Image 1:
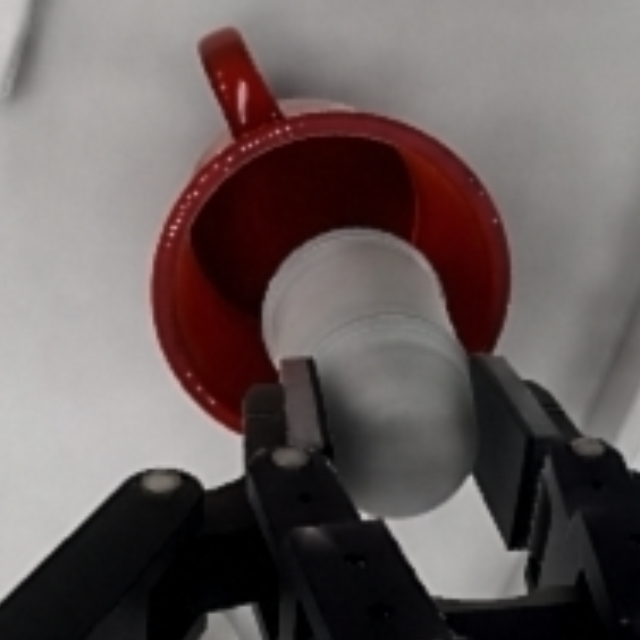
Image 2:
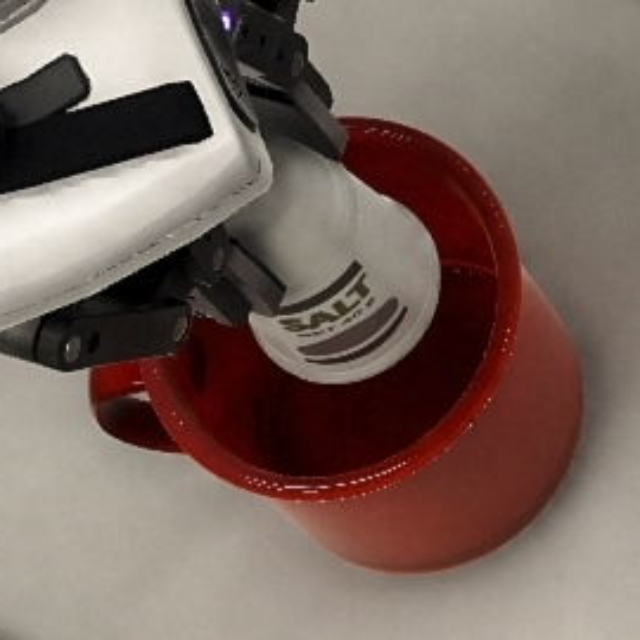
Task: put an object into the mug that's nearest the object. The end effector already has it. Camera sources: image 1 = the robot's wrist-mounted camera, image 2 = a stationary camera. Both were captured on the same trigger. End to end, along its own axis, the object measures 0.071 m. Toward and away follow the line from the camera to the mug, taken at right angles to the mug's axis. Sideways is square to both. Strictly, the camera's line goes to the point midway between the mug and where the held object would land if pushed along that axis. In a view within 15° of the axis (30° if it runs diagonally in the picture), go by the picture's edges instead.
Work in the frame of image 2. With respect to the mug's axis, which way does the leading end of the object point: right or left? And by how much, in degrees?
1° right
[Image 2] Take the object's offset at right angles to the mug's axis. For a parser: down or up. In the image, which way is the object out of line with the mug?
up
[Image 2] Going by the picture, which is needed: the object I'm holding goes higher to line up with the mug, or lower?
lower
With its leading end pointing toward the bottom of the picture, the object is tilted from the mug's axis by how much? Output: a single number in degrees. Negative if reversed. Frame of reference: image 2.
0
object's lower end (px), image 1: [353, 317]
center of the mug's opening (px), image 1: [337, 297]
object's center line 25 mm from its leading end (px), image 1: [369, 357]
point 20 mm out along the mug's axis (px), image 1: [349, 328]
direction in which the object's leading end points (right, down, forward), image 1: [-0.02, -0.36, 0.93]
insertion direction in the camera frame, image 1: [-0.03, -0.37, 0.93]
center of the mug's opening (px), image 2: [325, 303]
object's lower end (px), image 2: [344, 288]
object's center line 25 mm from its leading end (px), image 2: [309, 251]
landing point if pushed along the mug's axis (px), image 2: [347, 292]
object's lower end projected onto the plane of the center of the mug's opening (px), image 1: [352, 313]
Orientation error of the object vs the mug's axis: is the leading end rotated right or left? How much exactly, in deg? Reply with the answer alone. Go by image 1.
0°
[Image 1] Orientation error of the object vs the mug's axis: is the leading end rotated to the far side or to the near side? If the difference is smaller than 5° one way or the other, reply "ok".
ok
